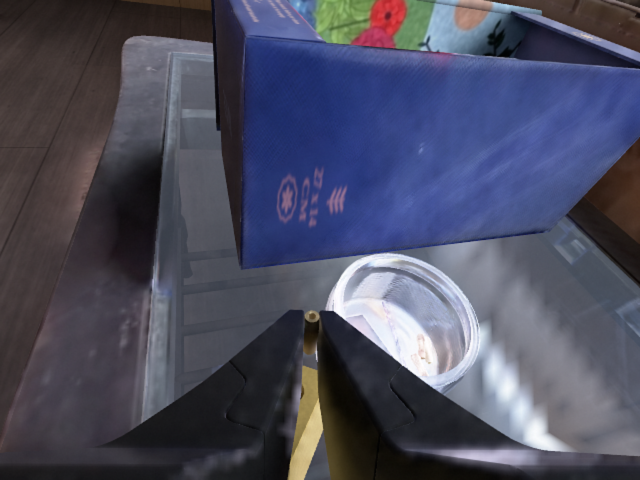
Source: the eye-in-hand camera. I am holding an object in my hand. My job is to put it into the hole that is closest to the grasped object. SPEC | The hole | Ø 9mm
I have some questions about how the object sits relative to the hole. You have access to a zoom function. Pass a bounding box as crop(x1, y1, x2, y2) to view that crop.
crop(220, 270, 410, 460)
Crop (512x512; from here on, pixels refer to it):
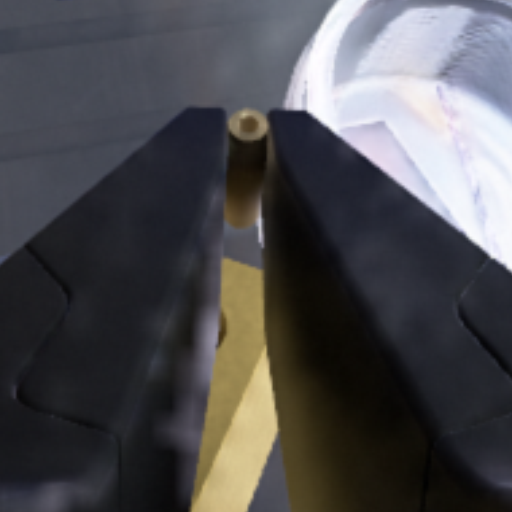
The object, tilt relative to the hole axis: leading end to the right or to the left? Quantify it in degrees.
0°
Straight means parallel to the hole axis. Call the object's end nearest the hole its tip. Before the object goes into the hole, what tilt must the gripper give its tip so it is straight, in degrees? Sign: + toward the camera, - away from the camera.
+14°
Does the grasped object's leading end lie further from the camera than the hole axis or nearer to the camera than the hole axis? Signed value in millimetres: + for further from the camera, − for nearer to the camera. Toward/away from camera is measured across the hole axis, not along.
0
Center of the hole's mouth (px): (188, 325)
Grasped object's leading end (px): (240, 213)
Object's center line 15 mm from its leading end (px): (248, 128)
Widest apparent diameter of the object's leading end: 39 px
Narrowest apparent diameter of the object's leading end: 34 px
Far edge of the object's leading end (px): (241, 196)
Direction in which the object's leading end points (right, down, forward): [-0.07, 0.77, 0.64]
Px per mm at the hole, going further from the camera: 7.4
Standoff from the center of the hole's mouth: 17 mm
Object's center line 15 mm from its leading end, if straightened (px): (249, 101)
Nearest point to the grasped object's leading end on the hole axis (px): (193, 214)
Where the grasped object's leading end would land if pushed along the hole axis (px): (232, 324)
